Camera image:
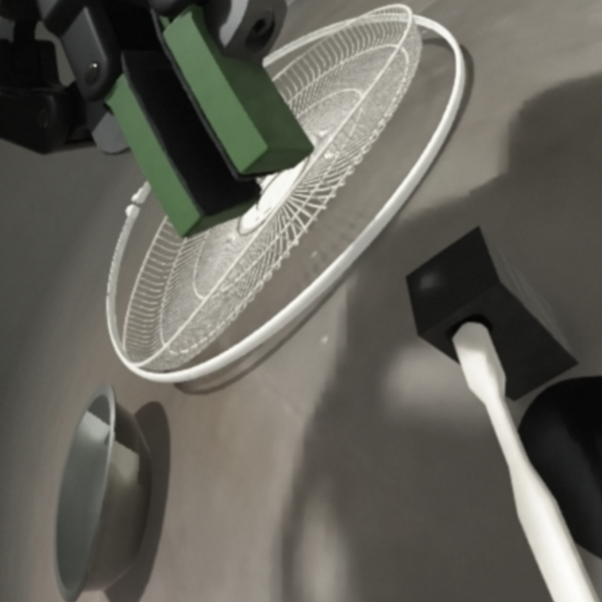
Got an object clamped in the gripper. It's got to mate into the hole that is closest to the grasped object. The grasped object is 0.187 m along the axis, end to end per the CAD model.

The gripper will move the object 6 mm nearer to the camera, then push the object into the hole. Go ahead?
Not yet. That move goes the wrong way. Swing the object's rear end 2° to the left and 4° nearer to the camera, pivoting on its leading end. Shift the object 6 mm further from the camera. Then slide it straight in.

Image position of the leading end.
(467, 326)

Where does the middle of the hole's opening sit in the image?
(469, 331)

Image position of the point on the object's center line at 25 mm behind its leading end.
(488, 384)

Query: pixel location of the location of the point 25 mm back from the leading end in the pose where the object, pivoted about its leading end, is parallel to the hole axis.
(484, 382)

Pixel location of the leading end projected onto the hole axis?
(470, 335)

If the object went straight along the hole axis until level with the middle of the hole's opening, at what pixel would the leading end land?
(465, 322)
